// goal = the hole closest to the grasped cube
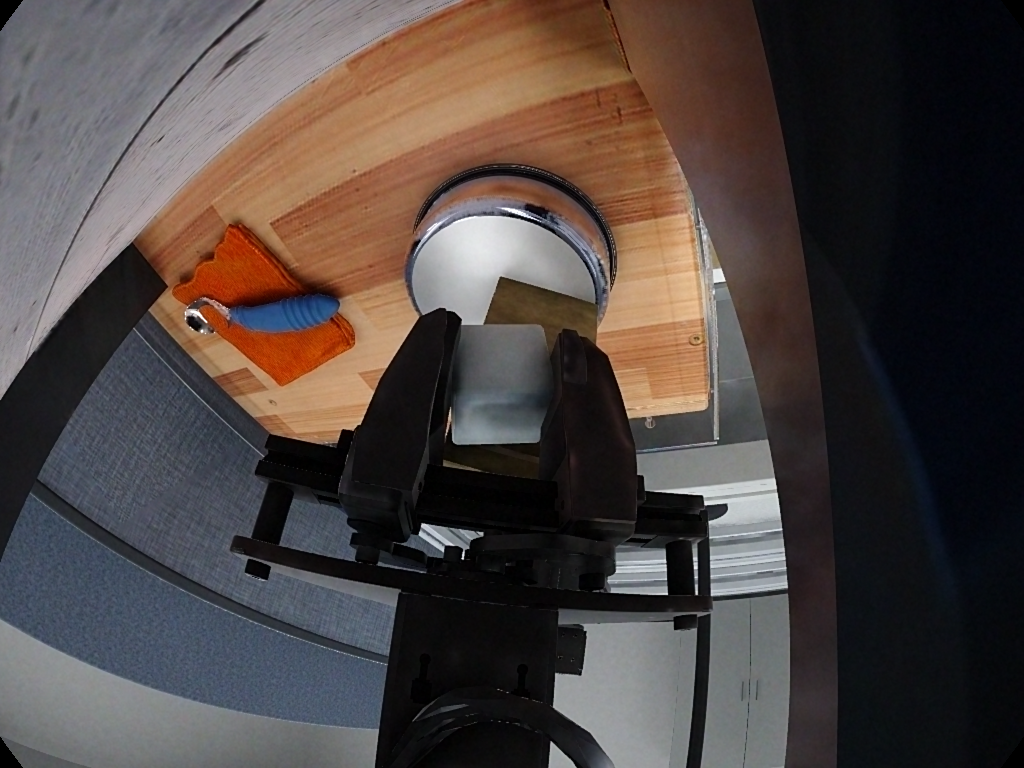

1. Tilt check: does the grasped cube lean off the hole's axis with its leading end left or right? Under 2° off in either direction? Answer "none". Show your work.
Leading end at [492, 410]
20 mm back along its center line: [499, 367]
If it were straight, that would be at [506, 368]
The difference has a component of 6.8 px left
At about 3.9 px/mm, that's 6.8 / 3.9 = 1.7 mm
Its tail end leans asin(1.7 / 20) = 5° that way, so its leading end points right
Answer: Right
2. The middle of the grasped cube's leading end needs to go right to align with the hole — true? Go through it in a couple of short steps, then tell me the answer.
Leading end at [492, 410], hole at [524, 414]
Gap along the axis ≈ 2.2 mm
Pushed straight in, it lands at [491, 414]
Its miss has a component of 30.9 px left
Scale that way ≈ 3.34 px/mm
Offset = 30.9 / 3.34 = 9.3 mm
Answer: Yes
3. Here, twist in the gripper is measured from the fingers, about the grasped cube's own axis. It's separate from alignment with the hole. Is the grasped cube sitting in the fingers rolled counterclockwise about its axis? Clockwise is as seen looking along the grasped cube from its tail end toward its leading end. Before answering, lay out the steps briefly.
Across its leading end, its midline runs from [450, 411] to [534, 409]
Square in the fingers, that would run from [450, 404] to [534, 416]
So it's rolled about 11° counterclockwise
Answer: Yes
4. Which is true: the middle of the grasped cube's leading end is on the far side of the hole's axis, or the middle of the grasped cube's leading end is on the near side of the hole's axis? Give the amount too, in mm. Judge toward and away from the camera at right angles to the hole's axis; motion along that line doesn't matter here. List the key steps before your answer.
Leading end at [492, 410], hole at [524, 414]
Gap along the axis ≈ 2.2 mm
Pushed straight in, it lands at [491, 414]
Its miss has a component of 12.4 px to the near side
Scale that way ≈ 2.72 px/mm
Offset = 12.4 / 2.72 = 4.6 mm
Answer: 4.6 mm to the near side
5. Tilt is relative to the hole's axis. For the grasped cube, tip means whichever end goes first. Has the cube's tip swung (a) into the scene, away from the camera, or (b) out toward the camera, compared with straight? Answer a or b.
a
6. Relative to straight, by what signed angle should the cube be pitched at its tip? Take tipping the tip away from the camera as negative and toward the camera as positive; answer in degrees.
+2°
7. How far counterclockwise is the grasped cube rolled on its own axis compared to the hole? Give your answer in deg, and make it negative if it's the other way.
17
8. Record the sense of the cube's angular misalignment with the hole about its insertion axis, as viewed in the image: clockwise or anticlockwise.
anticlockwise
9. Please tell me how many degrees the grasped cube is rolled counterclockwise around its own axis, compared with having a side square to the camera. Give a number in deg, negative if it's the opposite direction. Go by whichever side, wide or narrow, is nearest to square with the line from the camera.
13
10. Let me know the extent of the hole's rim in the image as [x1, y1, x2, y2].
[469, 369, 572, 464]
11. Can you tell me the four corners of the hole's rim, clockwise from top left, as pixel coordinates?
[489, 369], [572, 393], [563, 464], [469, 438]
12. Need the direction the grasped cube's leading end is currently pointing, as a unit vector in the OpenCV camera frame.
[-0.13, 0.60, 0.79]
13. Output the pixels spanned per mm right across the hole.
3.3
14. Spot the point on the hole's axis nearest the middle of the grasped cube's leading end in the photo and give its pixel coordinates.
[526, 410]
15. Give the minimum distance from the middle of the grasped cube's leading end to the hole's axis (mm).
10.3
